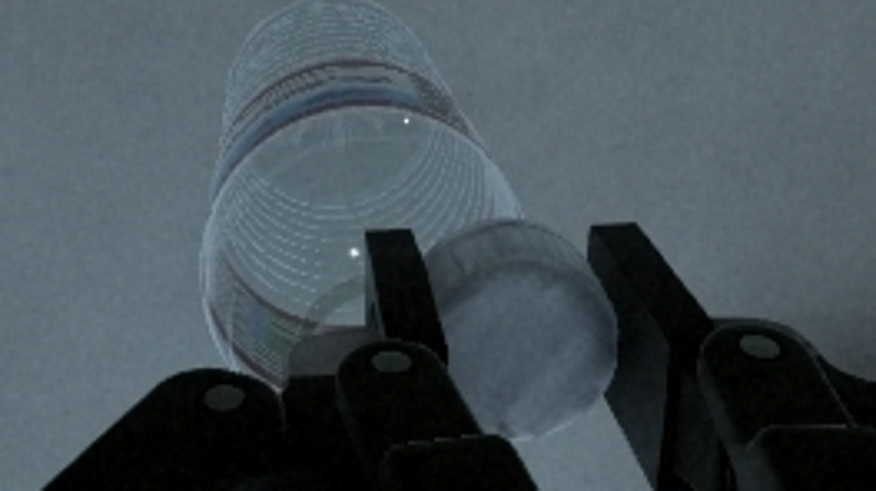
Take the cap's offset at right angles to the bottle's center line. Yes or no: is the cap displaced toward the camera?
Yes
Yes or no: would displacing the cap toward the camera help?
No
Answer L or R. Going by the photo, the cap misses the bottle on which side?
R
